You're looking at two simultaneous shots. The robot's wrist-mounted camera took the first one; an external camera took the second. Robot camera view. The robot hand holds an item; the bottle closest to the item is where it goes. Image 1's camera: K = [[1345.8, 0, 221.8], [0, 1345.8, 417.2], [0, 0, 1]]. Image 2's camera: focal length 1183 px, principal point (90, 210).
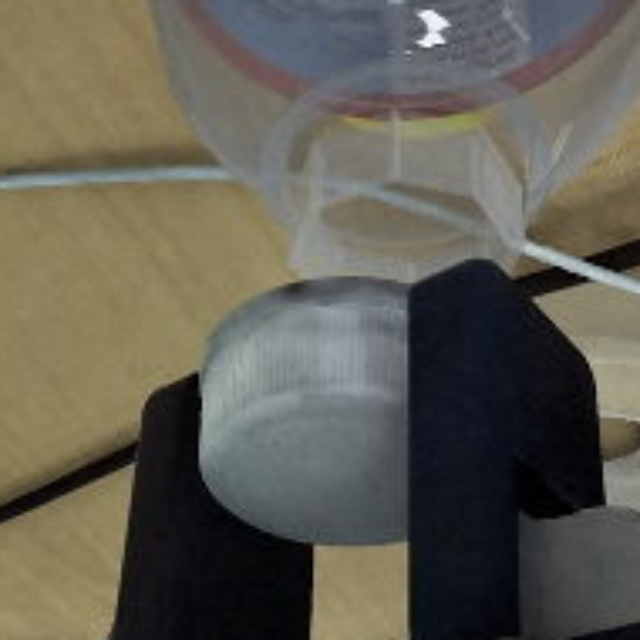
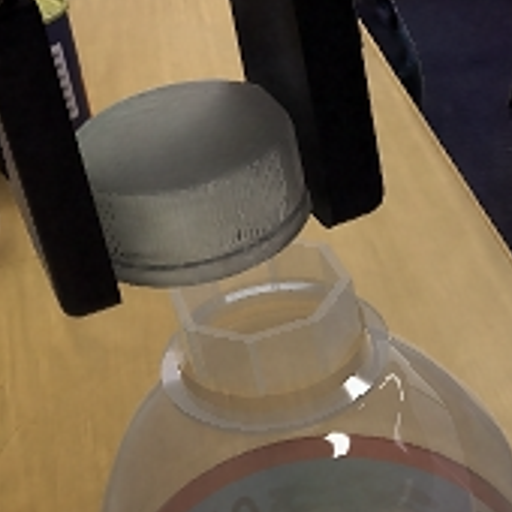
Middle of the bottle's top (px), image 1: (404, 255)
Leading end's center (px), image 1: (349, 371)
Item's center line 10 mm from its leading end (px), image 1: (347, 457)
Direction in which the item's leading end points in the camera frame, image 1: [0.07, -0.82, 0.56]
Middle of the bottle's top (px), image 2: (258, 284)
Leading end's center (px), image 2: (194, 217)
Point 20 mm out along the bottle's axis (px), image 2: (229, 150)
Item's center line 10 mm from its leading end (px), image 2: (177, 148)
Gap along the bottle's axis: 12 mm
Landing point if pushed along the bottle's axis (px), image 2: (213, 299)
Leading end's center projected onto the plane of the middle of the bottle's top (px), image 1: (352, 275)

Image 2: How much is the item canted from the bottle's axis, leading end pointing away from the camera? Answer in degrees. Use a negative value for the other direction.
1

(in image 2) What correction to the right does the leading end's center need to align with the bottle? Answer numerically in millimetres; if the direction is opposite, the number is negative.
6

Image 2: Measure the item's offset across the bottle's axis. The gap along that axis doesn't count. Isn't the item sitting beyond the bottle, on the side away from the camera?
No

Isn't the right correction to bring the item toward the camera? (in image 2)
No

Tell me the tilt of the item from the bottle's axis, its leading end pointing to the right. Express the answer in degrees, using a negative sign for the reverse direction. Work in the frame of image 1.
-1
